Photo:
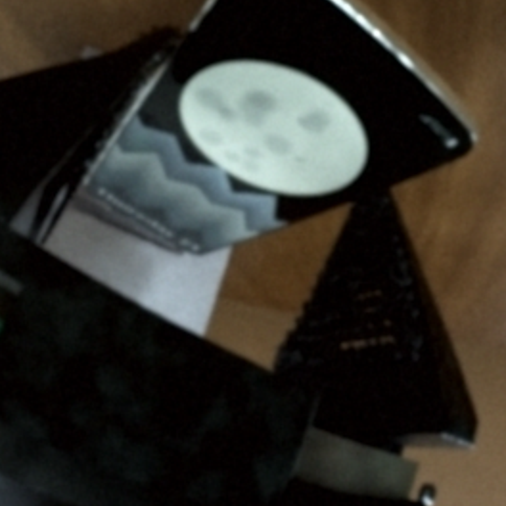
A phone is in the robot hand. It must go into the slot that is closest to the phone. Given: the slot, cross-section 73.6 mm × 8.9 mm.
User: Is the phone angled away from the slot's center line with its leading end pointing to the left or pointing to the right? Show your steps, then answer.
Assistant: Leading end at [142, 219]
50 mm back along its center line: [180, 192]
If it were straight, that would be at [177, 196]
The difference has a component of 3.5 px to the right
At about 2.25 px/mm, that's 3.5 / 2.25 = 1.6 mm
Its rear end leans asin(1.6 / 50) = 2° that way, so its leading end points to the left
Answer: left
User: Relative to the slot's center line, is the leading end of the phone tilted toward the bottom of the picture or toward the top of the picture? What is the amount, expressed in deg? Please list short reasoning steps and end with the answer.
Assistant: Leading end at [142, 219]
50 mm back along its center line: [180, 192]
If it were straight, that would be at [177, 196]
The difference has a component of 4.2 px toward the top of the picture
At about 2.33 px/mm, that's 4.2 / 2.33 = 1.8 mm
Its rear end leans asin(1.8 / 50) = 2° that way, so its leading end points toward the bottom of the picture
Answer: down, 2°
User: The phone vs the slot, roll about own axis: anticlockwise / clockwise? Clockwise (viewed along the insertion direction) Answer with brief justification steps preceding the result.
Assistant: Across its leading end, its midline runs from [89, 186] to [193, 249]
Matched to the slot, that would run from [86, 192] to [196, 243]
So it's rolled about 6° clockwise
Answer: clockwise
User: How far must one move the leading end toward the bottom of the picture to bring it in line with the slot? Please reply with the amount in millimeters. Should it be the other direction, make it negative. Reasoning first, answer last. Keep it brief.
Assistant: Leading end at [142, 219], slot at [130, 226]
Gap along the axis ≈ 31.4 mm
Pushed straight in, it lands at [127, 228]
Its miss has a component of 2.9 px toward the bottom of the picture
Scale that way ≈ 1.67 px/mm
Offset = 2.9 / 1.67 = 1.7 mm
Answer: -1.7
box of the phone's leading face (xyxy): [85, 180, 196, 255]
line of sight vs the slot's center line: 18°
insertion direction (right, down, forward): [-0.35, 0.26, 0.90]
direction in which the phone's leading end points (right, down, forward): [-0.37, 0.29, 0.88]
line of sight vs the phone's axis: 23°
